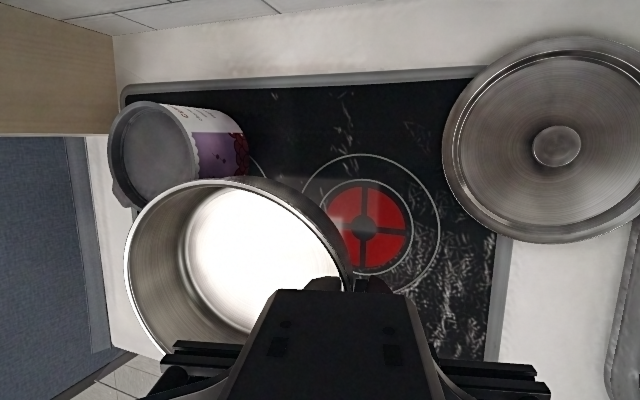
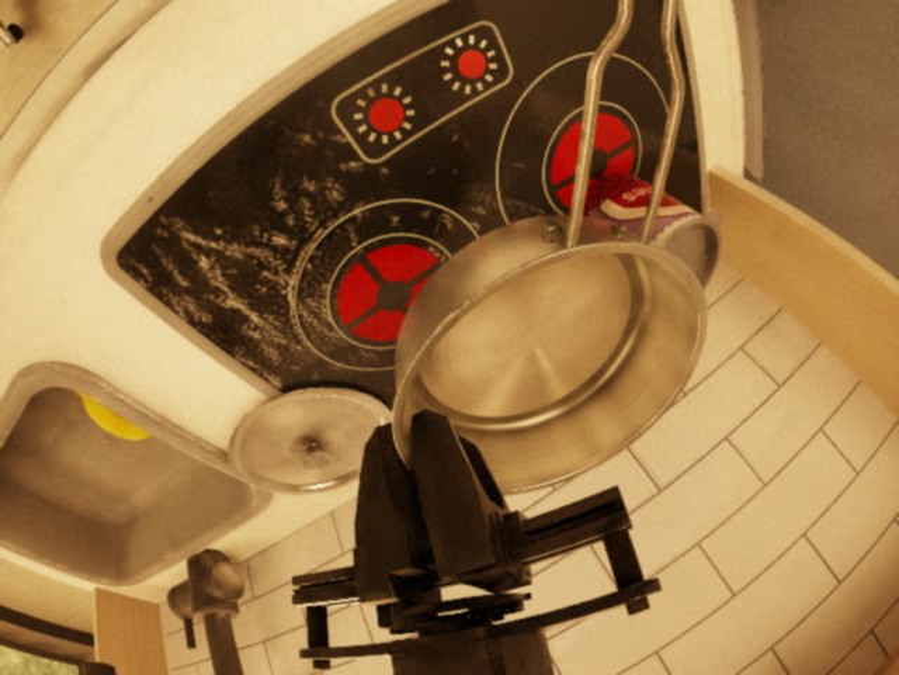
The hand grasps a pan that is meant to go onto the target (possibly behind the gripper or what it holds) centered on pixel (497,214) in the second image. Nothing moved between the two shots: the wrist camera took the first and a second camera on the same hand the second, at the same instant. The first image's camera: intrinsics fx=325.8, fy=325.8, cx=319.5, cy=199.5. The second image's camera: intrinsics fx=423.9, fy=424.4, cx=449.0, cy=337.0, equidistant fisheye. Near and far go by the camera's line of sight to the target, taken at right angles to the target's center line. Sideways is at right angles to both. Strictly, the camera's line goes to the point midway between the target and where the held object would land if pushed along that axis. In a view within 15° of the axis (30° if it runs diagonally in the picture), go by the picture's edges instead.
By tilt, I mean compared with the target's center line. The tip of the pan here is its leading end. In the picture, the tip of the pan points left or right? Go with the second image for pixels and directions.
right
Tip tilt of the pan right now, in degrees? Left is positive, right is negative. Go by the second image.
-5°
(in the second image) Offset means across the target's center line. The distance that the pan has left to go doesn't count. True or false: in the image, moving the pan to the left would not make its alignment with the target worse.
False
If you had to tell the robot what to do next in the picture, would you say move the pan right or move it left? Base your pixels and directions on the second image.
I'd say move it right.
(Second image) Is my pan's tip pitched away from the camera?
Yes.
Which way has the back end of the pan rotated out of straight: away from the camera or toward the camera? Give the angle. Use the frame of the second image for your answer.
Toward the camera, 7°
